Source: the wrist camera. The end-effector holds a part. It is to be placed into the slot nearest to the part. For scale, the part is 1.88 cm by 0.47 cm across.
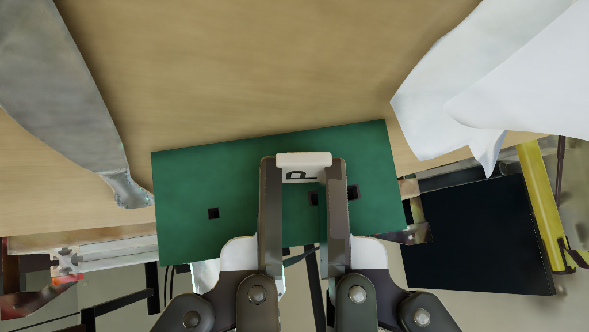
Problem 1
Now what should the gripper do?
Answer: Tilt the part's rear end 3.2 degrees to the left and 10.1 degrees toward the bottom of the picture, pivoting on its leading end. Roll it 6.1 degrees anticlockwise, as seen from its rear end. Move the part 15 mm to the right and 4 mm toward the bottom of the picture. Then push it straight in.
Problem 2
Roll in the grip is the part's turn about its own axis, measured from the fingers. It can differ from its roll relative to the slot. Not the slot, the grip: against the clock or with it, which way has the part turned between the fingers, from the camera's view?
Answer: against
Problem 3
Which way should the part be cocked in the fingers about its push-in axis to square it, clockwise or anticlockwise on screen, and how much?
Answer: clockwise, 2.1°
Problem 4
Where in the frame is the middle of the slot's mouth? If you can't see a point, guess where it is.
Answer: (334, 195)
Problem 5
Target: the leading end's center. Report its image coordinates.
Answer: (300, 177)
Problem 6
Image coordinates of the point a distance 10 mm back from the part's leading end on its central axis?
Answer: (302, 167)
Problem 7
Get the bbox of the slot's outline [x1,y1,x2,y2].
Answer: [310, 184, 358, 205]
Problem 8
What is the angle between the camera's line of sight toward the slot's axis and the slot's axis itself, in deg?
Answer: 9.0
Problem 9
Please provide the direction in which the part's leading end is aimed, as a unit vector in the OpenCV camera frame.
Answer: [-0.06, 0.36, 0.93]
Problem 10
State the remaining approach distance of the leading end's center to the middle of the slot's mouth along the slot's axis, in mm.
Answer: Can't tell exactly when looking along the axis: roughly 15 to 32 mm. A look from the side would help.
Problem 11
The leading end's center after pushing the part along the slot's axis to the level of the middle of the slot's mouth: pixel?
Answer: (299, 185)
